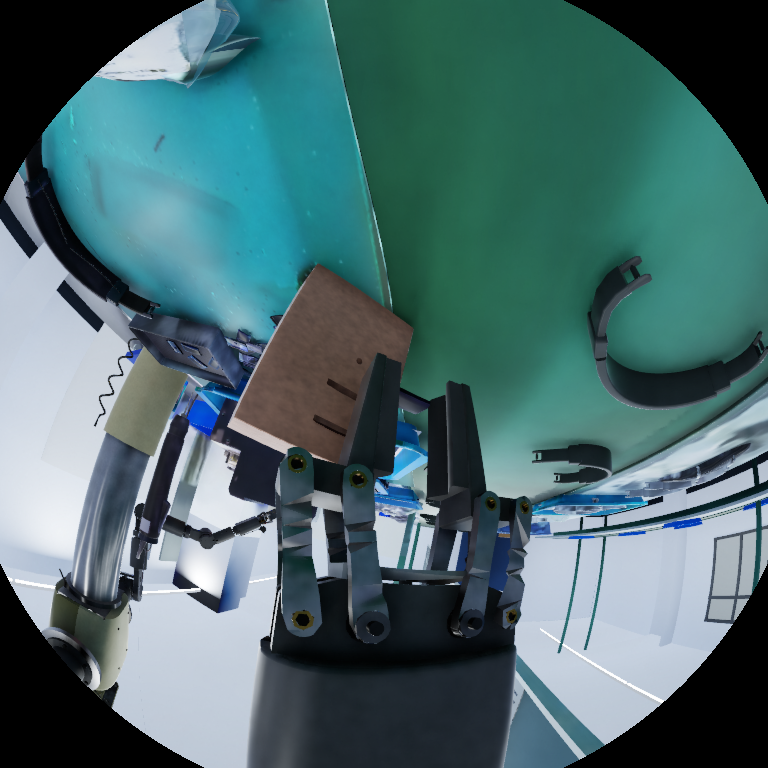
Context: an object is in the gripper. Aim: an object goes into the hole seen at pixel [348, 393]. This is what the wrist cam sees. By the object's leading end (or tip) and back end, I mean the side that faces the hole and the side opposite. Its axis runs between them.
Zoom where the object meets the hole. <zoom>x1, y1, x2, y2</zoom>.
<zoom>270, 330, 420, 480</zoom>
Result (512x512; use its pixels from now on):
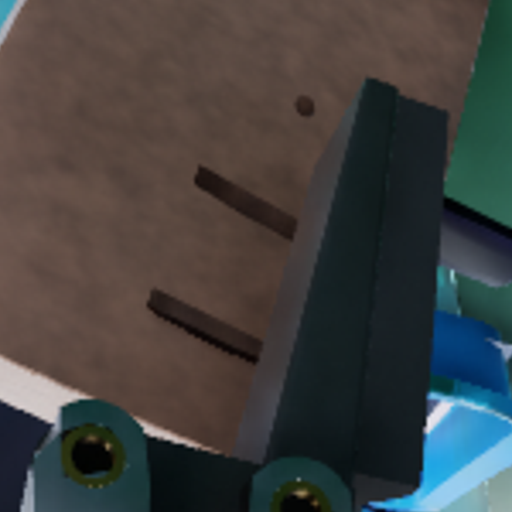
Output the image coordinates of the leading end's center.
[428, 255]
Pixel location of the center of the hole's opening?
[267, 215]
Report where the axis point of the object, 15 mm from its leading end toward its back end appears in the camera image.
[480, 222]
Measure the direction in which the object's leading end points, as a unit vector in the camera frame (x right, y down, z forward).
[-0.49, 0.38, 0.78]
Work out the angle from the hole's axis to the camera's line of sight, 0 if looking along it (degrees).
33°
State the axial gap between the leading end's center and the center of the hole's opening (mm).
20 mm
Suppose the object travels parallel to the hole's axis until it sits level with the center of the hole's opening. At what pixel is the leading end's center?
[359, 278]
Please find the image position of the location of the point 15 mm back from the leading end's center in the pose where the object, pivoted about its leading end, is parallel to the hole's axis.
[489, 233]
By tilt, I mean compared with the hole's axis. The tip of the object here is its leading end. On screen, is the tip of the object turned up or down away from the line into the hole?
down
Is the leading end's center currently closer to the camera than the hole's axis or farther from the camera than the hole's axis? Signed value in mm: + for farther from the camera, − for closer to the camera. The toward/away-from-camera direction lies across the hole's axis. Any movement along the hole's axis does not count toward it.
+13
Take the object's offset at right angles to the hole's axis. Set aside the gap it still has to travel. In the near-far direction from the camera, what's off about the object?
It's too far from the camera.
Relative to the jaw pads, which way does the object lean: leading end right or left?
left
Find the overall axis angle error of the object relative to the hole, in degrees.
9°
